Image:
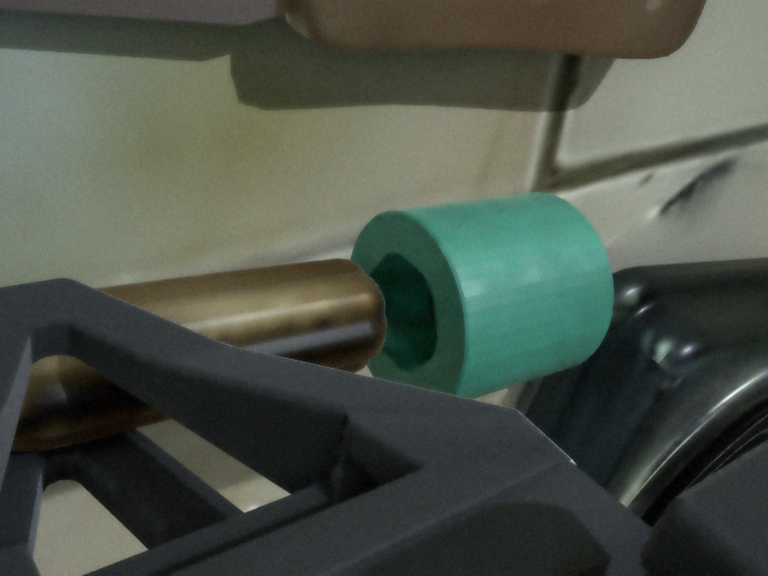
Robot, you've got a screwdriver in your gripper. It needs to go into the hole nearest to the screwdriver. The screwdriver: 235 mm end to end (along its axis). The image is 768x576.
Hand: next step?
Move the screwdriver 2 mm down in the image and 2 mm away from the camera. Then push it straight in.

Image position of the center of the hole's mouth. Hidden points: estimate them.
[399, 313]

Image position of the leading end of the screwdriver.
[374, 310]

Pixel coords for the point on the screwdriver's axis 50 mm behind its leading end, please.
[108, 358]

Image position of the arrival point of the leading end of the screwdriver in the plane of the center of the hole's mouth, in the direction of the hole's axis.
[404, 303]

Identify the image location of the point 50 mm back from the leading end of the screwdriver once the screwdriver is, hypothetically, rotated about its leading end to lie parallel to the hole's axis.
[112, 366]

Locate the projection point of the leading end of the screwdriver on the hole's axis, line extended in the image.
[369, 319]
